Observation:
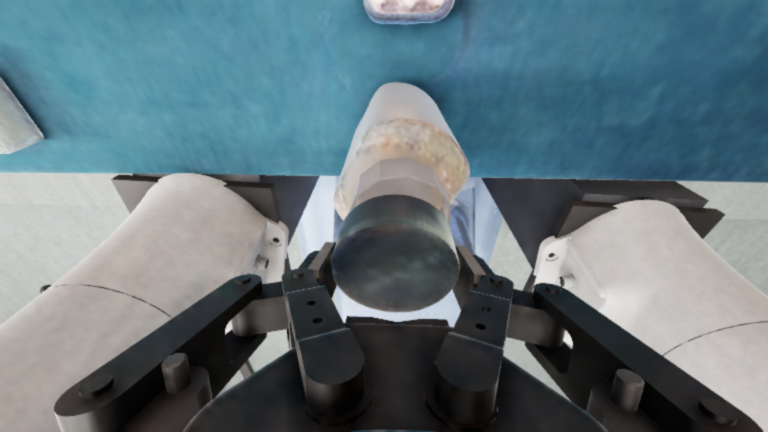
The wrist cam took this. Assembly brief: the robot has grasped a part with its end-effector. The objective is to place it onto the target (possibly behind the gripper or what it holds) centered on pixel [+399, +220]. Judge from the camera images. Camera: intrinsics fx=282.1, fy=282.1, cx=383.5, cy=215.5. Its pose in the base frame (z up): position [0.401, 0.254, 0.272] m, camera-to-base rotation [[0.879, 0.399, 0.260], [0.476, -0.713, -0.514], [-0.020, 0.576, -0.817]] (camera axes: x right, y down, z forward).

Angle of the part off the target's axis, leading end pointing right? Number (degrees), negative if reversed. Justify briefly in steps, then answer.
Leading end at (395, 241)
20 mm back along its center line: (394, 268)
If it were straight, that would be at (395, 268)
The difference has a component of 0.9 px left
At about 2.04 px/mm, that's 0.9 / 2.04 = 0.4 mm
Its rear end leans asin(0.4 / 20) = 1° that way, so its leading end points right
Final answer: +1
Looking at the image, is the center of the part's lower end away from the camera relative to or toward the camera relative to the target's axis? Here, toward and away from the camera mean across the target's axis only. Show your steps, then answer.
Leading end at (395, 241), target at (399, 220)
Gap along the axis ≈ 3.6 mm
Pushed straight on, it lands at (395, 237)
Its miss has a component of 16.7 px away from the camera
Scale that way ≈ 1.45 px/mm
Offset = 16.7 / 1.45 = 11.5 mm
Final answer: Away
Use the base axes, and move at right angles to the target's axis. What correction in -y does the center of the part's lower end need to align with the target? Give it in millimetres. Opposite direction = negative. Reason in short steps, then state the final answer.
Move right ≈ 2.9 mm, along [0.85, 0.52, 0.00]
Move away from the camera ≈ -11.5 mm, along [0.52, -0.85, 0.00]
y: 2.9 × 0.52 + -11.5 × -0.85 = 11.3 mm
Final answer: -11.3
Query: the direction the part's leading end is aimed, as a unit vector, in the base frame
[0.01, 0.02, -1.00]
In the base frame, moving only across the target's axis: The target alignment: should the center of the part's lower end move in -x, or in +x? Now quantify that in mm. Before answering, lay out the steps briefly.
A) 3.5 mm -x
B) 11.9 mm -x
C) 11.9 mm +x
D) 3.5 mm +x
Move right ≈ 2.9 mm, along [0.85, 0.52, 0.00]
Move away from the camera ≈ -11.5 mm, along [0.52, -0.85, 0.00]
x: 2.9 × 0.85 + -11.5 × 0.52 = -3.5 mm
Final answer: A
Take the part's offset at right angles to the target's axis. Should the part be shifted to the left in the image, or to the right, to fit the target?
It should be shifted to the right.
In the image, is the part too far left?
Yes
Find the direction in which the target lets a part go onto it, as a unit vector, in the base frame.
[0.00, 0.00, -1.00]
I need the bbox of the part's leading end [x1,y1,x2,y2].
[339, 194, 451, 279]
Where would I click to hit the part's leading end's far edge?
(396, 279)
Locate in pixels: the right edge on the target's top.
(451, 218)
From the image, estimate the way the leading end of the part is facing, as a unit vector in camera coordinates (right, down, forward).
[0.04, -0.58, 0.81]
